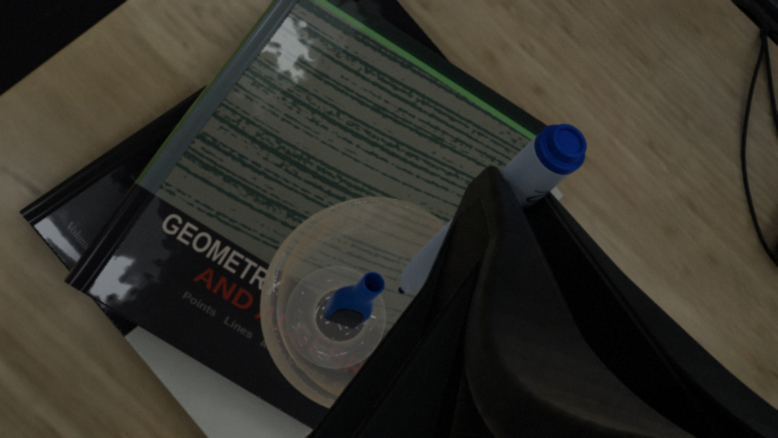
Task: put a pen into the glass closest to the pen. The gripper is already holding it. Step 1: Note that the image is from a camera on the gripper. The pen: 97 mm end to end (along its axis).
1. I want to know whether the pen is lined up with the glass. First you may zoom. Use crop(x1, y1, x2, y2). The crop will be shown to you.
crop(170, 18, 590, 438)
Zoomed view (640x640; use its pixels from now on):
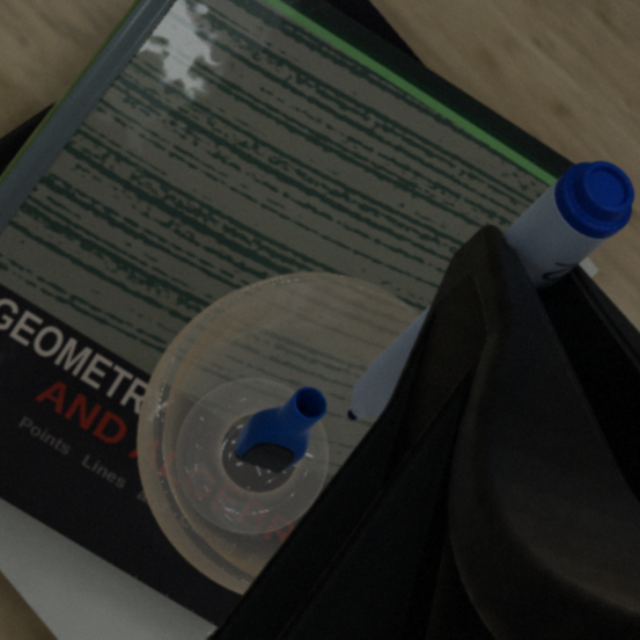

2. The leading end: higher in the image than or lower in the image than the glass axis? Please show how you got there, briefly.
Leading end at x=351, y=415, glass at x=319, y=430
Gap along the axis ≈ 30.4 mm
Pushed straight in, it lands at x=323, y=426
Its miss has a component of 4.5 px toward the top of the picture
Scale that way ≈ 4.15 px/mm
Offset = 4.5 / 4.15 = 1.1 mm
Final answer: higher

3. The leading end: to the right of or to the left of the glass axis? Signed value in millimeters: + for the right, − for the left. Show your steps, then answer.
Leading end at x=351, y=415, glass at x=319, y=430
Gap along the axis ≈ 30.4 mm
Pushed straight in, it lands at x=323, y=426
Its miss has a component of 4.0 px to the right
Scale that way ≈ 4.04 px/mm
Offset = 4.0 / 4.04 = 1.0 mm
Final answer: 1.0

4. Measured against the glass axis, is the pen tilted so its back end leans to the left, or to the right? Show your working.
Leading end at x=351, y=415
50 mm back along its center line: x=450, y=327
If it were straight, that would be at x=421, y=389
The difference has a component of 34.2 px to the right
At about 5.85 px/mm, that's 34.2 / 5.85 = 5.8 mm
Its back end leans asin(5.8 / 50) = 7° that way, so its leading end points to the left
Final answer: right

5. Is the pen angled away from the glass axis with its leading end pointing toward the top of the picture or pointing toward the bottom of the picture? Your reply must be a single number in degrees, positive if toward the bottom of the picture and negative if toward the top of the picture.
12

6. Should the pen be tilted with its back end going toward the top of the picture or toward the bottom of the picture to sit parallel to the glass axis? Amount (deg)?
down, 12 degrees
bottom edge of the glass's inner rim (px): x=319, y=591
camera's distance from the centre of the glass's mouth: 23.0 cm
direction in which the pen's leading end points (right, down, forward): [-0.31, 0.39, 0.86]
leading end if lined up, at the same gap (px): x=347, y=420
